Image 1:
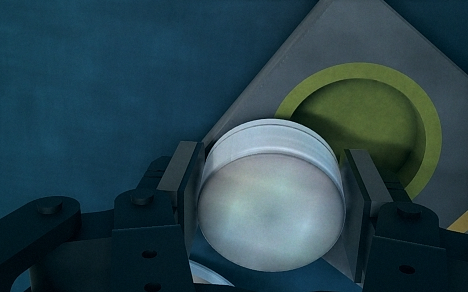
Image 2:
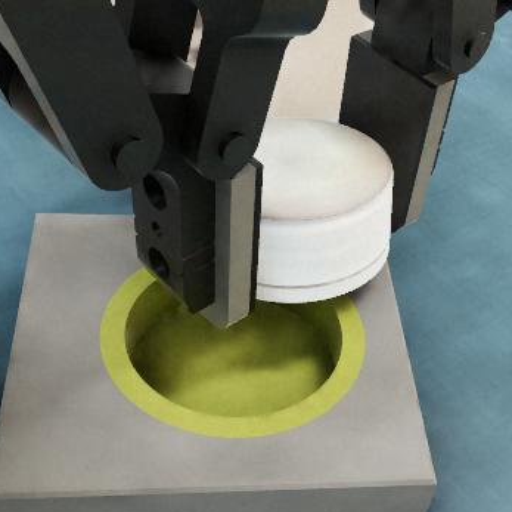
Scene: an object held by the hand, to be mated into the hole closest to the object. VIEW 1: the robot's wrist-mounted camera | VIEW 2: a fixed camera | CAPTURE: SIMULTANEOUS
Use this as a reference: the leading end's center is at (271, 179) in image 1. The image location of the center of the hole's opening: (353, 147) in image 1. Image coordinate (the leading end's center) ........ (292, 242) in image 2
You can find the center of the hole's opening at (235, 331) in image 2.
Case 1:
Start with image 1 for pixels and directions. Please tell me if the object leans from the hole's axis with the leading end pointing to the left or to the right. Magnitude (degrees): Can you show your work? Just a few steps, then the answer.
Leading end at (271, 179)
10 mm back along its center line: (270, 198)
If it were straight, that would be at (270, 194)
The difference has a component of 1.1 px to the left
At about 3.53 px/mm, that's 1.1 / 3.53 = 0.3 mm
Its rear end leans asin(0.3 / 10) = 2° that way, so its leading end points to the right
=> 2 degrees right
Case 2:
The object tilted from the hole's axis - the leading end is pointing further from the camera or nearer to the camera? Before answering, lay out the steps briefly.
Leading end at (271, 179)
10 mm back along its center line: (270, 198)
If it were straight, that would be at (270, 194)
The difference has a component of 4.2 px further from the camera
At about 3.2 px/mm, that's 4.2 / 3.2 = 1.3 mm
Its rear end leans asin(1.3 / 10) = 7° that way, so its leading end points nearer to the camera
=> Nearer
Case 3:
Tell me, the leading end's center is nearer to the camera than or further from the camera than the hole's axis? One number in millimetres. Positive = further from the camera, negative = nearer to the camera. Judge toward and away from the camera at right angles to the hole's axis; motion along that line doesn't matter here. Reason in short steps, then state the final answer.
Image 1: leading end at (271, 179), hole at (353, 147)
Image 2: leading end at (292, 242), hole at (235, 331)
Let g be the gap along the axis, d the offset away from image 1's camera, and s the offset to the right in image 1
s ≈ -25.5 mm
In image 1 it looks 0.5 mm out along the axis: 0.38 g + 0.9 d + 0.19 s = 0.5
In image 2 it looks 19.2 mm out along the axis: 0.68 g + 0.43 d - 0.59 s = 19.2
Solving: g = 3.2 mm, d = 4.6 mm
=> 4.6
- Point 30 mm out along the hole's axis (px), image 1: (370, 191)
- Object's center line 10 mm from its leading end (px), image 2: (291, 201)
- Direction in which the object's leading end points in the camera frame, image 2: [-0.03, 0.74, 0.68]
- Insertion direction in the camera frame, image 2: [-0.13, 0.66, 0.74]
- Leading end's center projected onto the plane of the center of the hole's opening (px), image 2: (291, 252)
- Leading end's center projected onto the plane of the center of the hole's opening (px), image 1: (271, 175)
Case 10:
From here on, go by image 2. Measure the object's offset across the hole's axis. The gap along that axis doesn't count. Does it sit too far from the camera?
Yes.
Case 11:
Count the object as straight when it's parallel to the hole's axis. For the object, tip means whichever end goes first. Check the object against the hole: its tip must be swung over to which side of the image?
Left
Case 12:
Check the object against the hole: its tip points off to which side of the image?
Right
